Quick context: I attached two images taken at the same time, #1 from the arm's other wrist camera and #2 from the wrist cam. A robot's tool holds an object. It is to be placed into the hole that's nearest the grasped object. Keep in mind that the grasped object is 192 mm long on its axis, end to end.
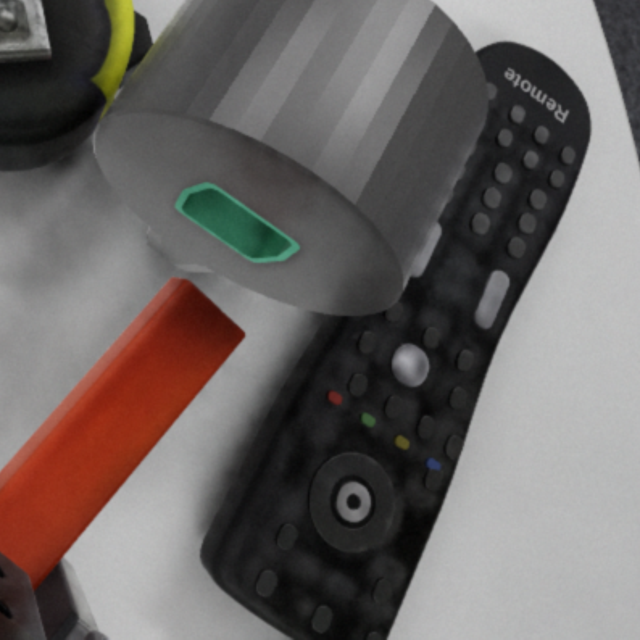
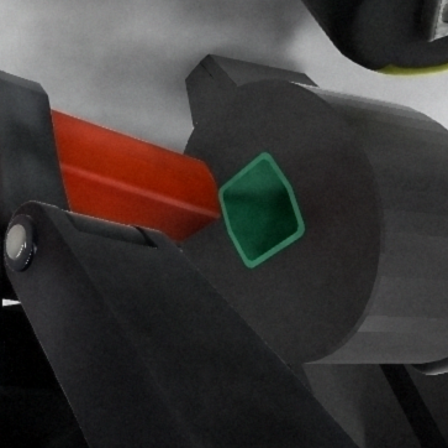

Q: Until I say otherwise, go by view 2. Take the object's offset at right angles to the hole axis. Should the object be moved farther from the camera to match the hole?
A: No
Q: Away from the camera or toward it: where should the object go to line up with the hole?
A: Toward it
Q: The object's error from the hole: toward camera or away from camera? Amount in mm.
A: Away from camera, 5.6 mm.
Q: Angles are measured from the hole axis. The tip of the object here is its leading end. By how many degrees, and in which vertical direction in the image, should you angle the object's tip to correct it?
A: 8° up
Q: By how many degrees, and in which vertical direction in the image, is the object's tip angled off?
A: 8° down
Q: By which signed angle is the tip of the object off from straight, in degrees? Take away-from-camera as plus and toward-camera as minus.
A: +6°
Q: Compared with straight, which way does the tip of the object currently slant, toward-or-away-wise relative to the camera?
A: Away from the camera
